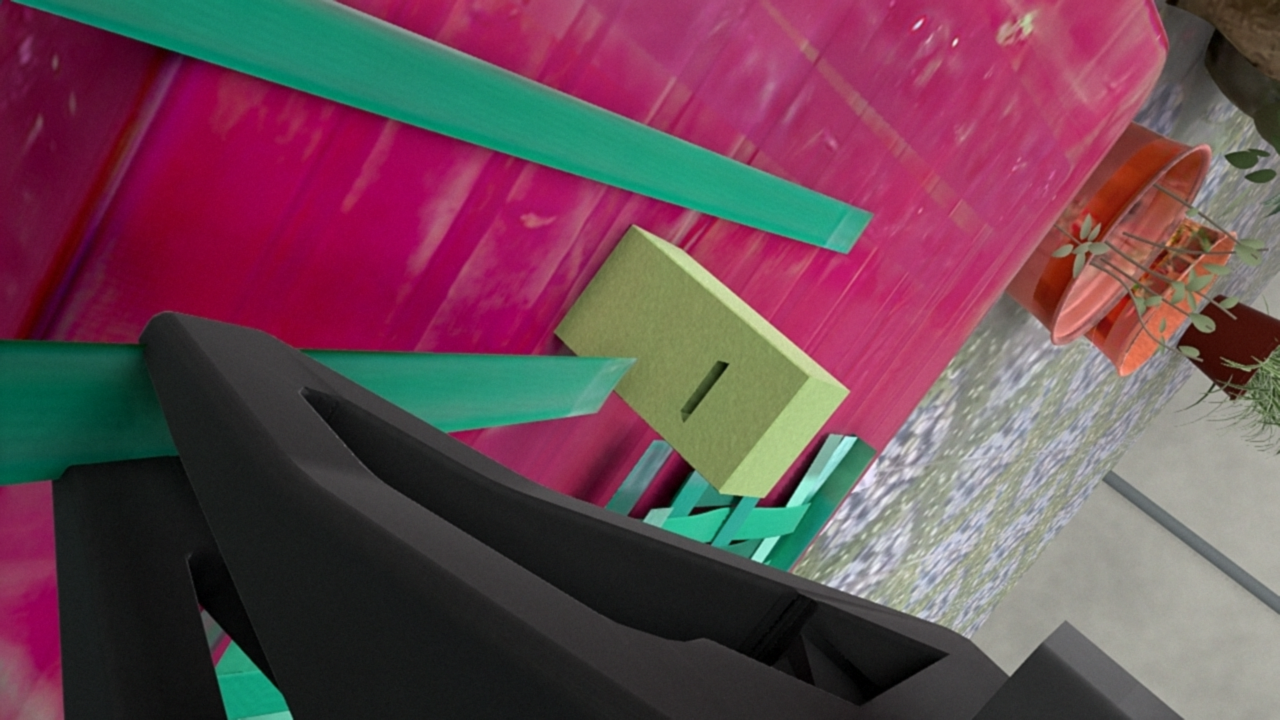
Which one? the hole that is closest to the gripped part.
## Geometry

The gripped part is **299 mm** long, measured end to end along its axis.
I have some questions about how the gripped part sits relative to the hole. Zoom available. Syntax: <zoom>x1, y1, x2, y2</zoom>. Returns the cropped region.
<zoom>430, 220, 850, 640</zoom>
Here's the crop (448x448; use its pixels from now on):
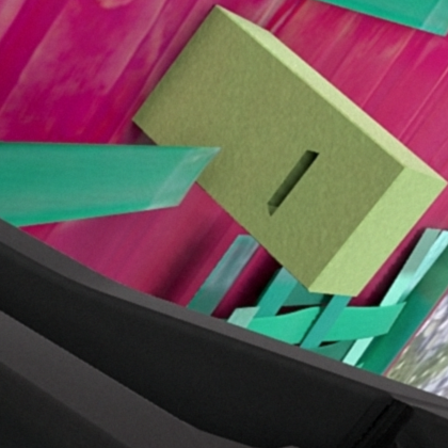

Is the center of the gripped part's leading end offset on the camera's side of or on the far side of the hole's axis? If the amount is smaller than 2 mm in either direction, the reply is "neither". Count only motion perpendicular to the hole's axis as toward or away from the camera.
far side

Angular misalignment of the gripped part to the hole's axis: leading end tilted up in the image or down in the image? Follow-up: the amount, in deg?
5° up

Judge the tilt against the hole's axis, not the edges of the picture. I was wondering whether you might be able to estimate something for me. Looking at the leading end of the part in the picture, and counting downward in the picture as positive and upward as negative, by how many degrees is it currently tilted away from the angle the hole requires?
-5°

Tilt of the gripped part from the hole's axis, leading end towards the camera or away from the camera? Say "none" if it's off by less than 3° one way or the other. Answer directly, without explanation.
away

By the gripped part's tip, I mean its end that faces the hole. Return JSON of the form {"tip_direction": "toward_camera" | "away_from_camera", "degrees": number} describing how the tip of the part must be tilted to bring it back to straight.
{"tip_direction": "toward_camera", "degrees": 14}

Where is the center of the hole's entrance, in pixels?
x=290, y=181

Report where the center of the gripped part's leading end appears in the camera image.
x=199, y=175

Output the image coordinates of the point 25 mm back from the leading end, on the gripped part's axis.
x=159, y=177

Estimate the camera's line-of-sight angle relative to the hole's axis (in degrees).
26

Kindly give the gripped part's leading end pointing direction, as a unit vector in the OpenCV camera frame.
[0.28, 0.01, 0.96]

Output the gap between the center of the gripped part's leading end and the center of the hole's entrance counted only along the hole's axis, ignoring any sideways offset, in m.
0.0181

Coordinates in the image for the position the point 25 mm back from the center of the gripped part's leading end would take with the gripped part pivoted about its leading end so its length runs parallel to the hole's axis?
x=134, y=159

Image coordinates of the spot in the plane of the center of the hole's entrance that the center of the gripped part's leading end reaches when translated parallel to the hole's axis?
x=240, y=186

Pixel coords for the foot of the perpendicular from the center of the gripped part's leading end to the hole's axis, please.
x=252, y=170
